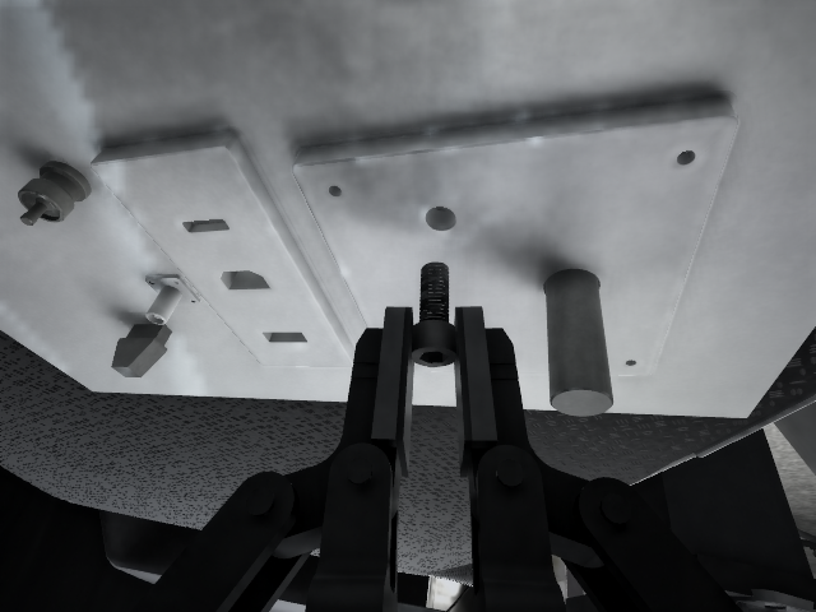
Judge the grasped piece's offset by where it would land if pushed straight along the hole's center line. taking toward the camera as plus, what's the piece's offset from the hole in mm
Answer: -9 mm
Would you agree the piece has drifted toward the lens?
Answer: No
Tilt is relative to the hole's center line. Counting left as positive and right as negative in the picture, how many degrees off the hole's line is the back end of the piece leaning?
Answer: -6.8°
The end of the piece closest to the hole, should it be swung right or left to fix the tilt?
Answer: It should be swung right.
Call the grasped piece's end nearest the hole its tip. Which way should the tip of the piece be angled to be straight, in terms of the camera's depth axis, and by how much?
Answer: Away from the camera, 6.6°
